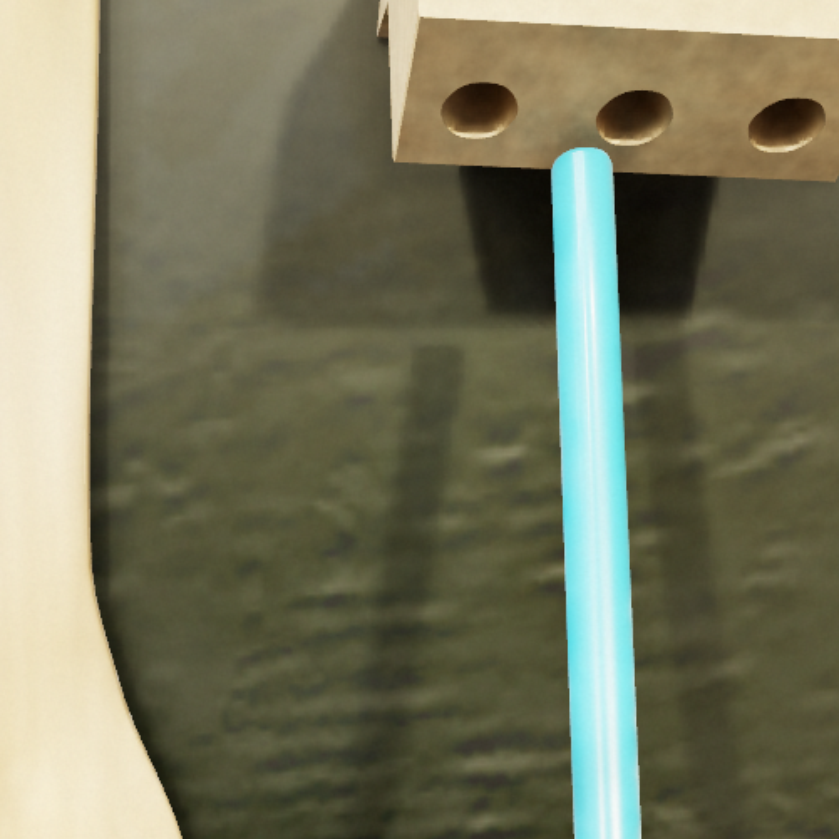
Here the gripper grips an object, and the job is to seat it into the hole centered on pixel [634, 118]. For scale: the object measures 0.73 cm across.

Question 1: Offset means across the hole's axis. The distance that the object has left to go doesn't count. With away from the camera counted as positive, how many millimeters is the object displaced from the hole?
3.1 mm
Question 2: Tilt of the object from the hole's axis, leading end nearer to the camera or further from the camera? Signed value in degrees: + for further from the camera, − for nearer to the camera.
-5.8
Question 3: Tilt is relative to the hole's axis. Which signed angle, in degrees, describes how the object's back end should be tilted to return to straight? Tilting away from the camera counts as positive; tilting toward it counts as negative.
-5.8°
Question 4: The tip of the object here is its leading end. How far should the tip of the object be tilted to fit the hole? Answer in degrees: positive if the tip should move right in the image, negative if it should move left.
-1.9°
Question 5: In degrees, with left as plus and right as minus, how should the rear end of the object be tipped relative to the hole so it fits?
-1.9°
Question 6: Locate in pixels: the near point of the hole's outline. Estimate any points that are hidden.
(632,90)
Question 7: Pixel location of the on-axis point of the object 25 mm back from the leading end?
(589,354)
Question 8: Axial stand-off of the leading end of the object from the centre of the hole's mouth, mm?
2.2 mm
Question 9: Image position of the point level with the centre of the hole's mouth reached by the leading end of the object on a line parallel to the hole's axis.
(580,145)
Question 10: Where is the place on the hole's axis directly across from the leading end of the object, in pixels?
(635,134)
